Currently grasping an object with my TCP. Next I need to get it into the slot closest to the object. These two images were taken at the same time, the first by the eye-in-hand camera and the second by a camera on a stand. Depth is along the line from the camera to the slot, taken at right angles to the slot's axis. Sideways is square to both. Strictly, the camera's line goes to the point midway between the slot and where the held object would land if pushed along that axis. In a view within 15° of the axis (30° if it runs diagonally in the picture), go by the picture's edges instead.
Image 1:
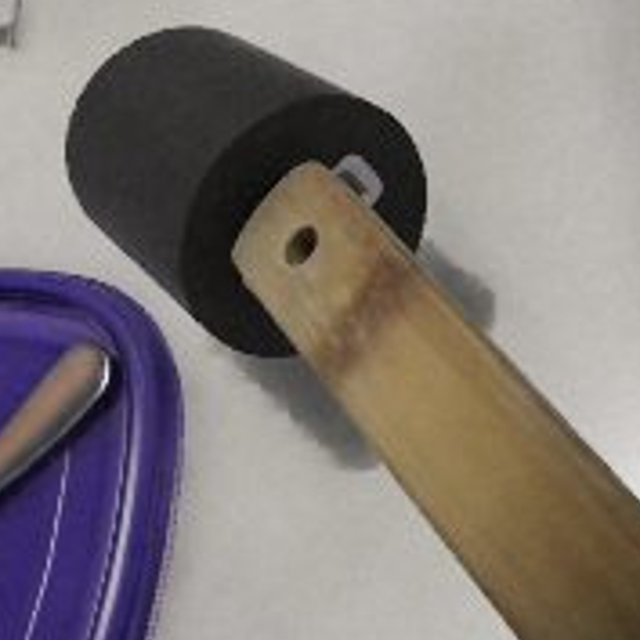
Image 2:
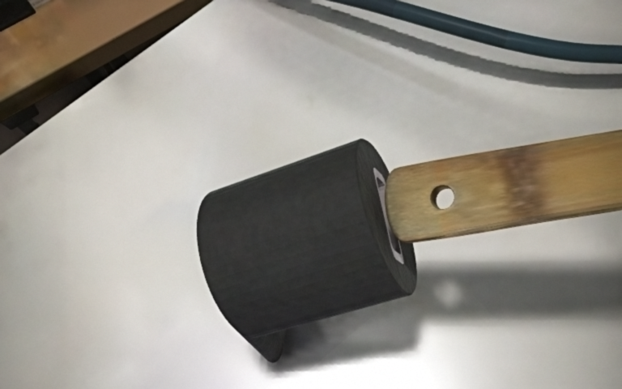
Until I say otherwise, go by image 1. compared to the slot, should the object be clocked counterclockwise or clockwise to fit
clockwise
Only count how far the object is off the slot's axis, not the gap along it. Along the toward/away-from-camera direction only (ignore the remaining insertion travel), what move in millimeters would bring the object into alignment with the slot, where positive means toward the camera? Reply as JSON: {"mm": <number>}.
{"mm": -14}
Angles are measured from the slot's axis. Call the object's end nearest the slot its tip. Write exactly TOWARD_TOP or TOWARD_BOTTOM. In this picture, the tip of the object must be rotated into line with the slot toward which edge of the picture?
TOWARD_BOTTOM
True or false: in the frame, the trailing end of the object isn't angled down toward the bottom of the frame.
False
